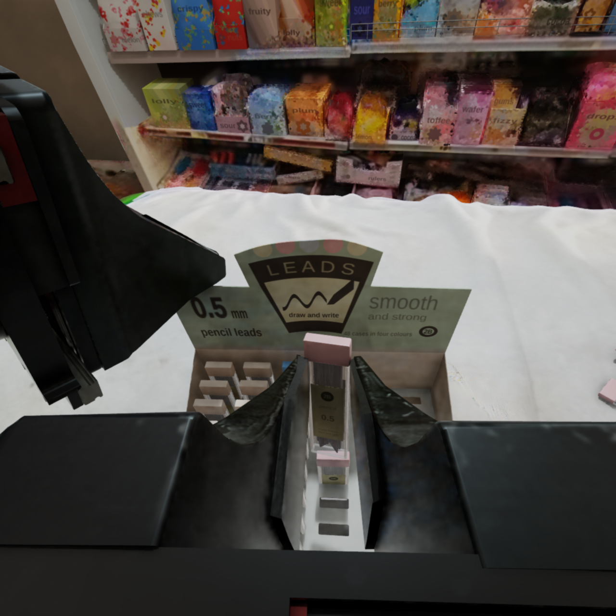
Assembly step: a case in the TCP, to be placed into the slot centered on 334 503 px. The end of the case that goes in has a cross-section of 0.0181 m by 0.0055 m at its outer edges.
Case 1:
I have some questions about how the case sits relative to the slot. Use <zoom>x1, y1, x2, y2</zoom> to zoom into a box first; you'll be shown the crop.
<zoom>200, 330, 440, 570</zoom>
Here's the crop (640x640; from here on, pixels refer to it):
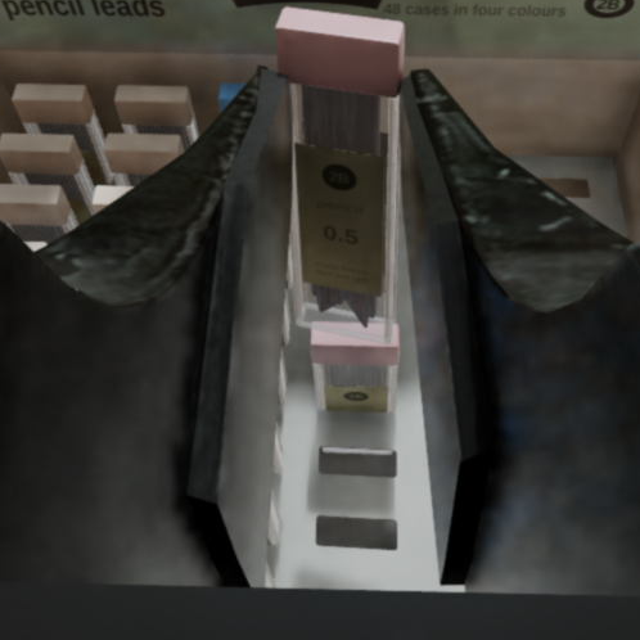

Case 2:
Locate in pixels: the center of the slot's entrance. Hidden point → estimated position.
[357, 461]

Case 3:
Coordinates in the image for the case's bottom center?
[345, 324]

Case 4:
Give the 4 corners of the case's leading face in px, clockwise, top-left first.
[301, 302], [395, 320], [390, 346], [295, 327]

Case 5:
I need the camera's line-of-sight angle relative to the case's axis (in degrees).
33.2°

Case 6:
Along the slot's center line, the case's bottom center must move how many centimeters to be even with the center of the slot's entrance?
Can't tell exactly from nearly end-on: probably 4.90 to 7.50 cm. A side view would help.

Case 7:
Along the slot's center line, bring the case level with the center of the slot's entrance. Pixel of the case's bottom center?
[349, 425]

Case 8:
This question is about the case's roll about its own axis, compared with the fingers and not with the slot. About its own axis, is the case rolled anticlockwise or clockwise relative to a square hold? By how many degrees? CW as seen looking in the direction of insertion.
Clockwise, 12.2°

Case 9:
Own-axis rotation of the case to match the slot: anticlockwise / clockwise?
Anticlockwise

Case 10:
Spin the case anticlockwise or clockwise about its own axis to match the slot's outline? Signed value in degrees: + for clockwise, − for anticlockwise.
-10.1

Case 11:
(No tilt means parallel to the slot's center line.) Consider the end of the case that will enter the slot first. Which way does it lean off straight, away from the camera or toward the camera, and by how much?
Toward the camera, 11.6°

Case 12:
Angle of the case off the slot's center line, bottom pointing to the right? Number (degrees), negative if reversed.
-0.6

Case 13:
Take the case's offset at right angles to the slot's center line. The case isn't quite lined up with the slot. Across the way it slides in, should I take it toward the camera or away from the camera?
toward

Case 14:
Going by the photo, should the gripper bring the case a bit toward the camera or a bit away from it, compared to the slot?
A bit toward the camera, 7.7 mm.
